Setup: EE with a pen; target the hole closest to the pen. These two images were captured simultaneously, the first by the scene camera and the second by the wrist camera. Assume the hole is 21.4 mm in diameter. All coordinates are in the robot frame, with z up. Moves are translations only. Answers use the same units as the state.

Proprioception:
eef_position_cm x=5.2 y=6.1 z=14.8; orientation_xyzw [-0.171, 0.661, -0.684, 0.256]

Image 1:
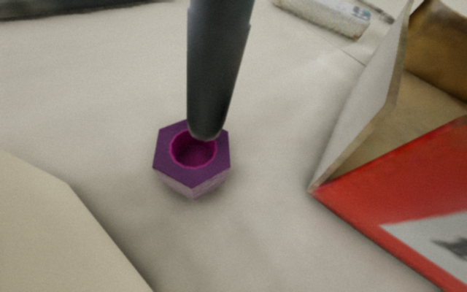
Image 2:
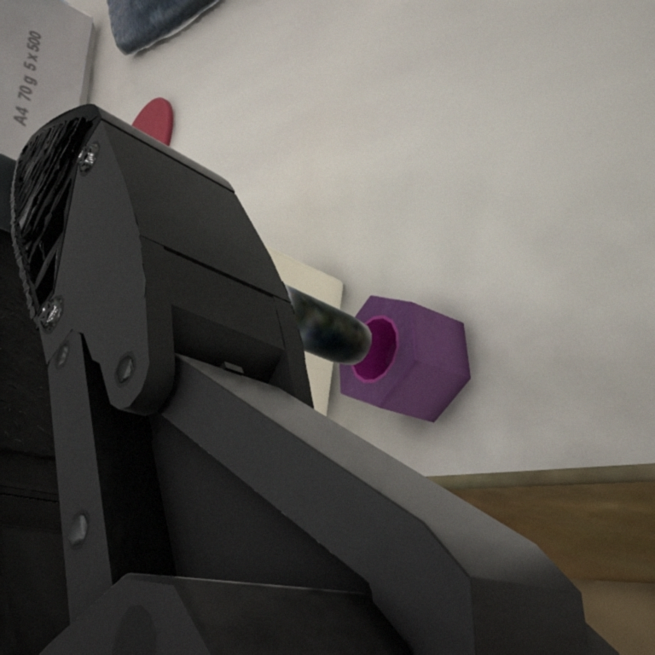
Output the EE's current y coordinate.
6.1
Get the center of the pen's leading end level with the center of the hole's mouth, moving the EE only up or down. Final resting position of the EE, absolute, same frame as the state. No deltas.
x=5.2 y=6.1 z=13.6
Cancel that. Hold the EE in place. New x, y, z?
x=5.2 y=6.1 z=14.8
